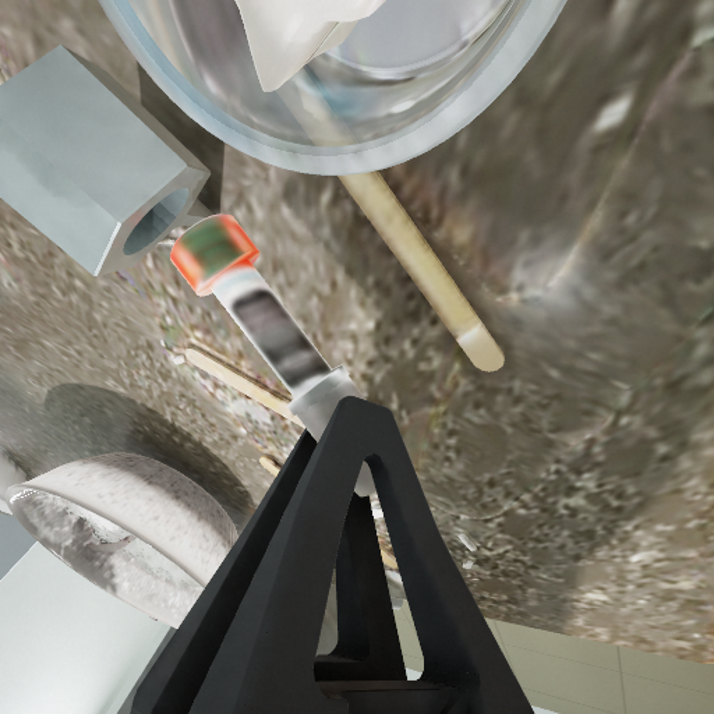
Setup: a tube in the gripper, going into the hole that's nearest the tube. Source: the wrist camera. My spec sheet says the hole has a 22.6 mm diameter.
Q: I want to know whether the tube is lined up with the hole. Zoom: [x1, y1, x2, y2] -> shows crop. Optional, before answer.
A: [60, 80, 450, 470]
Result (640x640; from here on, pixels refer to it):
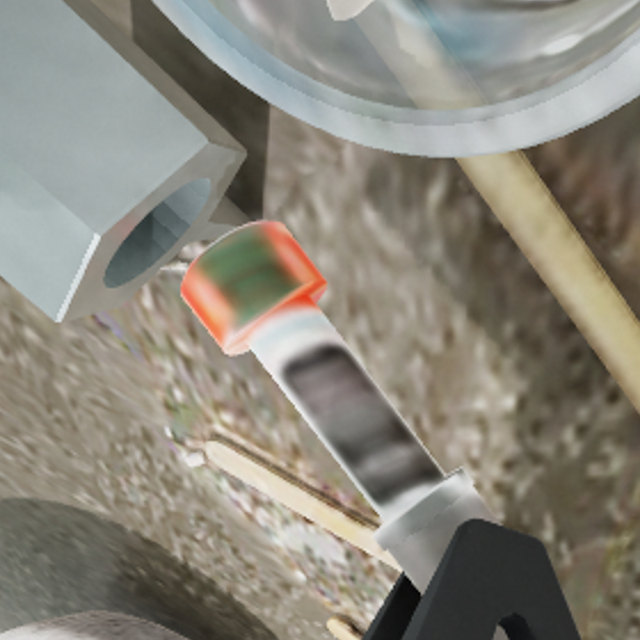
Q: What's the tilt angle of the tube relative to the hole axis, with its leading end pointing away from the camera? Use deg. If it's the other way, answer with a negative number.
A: 9
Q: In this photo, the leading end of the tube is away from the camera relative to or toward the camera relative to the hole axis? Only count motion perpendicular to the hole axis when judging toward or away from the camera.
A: Away
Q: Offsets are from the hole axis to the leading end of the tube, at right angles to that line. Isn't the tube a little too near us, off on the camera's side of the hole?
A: No
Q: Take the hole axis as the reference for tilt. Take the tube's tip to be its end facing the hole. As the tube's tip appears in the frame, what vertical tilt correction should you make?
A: Tip tilted down
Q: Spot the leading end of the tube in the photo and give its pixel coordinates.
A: (229, 254)
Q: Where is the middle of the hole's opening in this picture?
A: (158, 233)
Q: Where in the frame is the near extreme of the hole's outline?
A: (141, 220)
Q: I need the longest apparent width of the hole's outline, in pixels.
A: 149
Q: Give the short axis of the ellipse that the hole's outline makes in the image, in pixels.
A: 41
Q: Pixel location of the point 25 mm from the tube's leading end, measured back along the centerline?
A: (324, 379)
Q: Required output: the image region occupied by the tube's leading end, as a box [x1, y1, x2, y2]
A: [174, 214, 280, 293]
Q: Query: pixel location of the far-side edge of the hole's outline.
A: (173, 245)
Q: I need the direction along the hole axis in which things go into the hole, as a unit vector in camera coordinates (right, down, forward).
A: [-0.71, -0.66, -0.22]
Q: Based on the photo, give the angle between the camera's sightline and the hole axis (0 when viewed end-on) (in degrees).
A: 76
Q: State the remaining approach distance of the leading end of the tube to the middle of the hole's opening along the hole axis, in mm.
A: 8.8 mm
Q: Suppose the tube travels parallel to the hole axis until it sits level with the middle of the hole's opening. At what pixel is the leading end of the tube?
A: (185, 215)
